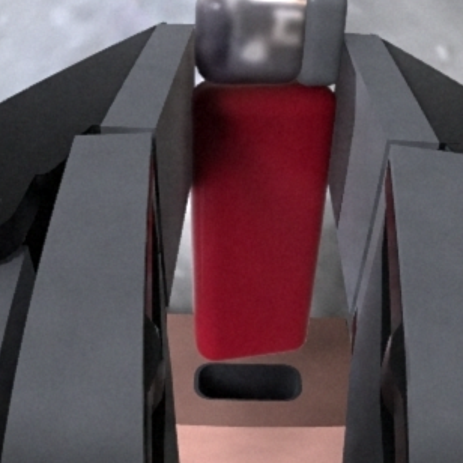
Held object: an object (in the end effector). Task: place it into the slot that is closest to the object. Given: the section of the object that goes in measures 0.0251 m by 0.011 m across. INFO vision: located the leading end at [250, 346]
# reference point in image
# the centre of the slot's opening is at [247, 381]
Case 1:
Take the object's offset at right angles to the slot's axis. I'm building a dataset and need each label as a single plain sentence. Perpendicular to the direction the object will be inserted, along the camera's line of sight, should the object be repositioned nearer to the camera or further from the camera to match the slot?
It should be repositioned further from the camera.
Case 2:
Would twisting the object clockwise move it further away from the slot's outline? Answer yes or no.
No
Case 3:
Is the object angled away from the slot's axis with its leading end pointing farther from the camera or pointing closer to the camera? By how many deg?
1° closer
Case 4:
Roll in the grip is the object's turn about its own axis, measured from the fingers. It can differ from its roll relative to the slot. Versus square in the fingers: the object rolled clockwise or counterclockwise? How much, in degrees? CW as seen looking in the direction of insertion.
13° counterclockwise
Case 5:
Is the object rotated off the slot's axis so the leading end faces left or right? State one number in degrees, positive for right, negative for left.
-1
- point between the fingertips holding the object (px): [264, 103]
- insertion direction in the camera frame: [-0.06, 0.87, 0.49]
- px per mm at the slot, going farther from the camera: 2.9
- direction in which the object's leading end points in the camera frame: [-0.07, 0.87, 0.48]
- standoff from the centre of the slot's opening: 20.7 mm
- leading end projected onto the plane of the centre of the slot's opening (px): [247, 400]
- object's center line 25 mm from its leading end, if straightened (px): [254, 260]
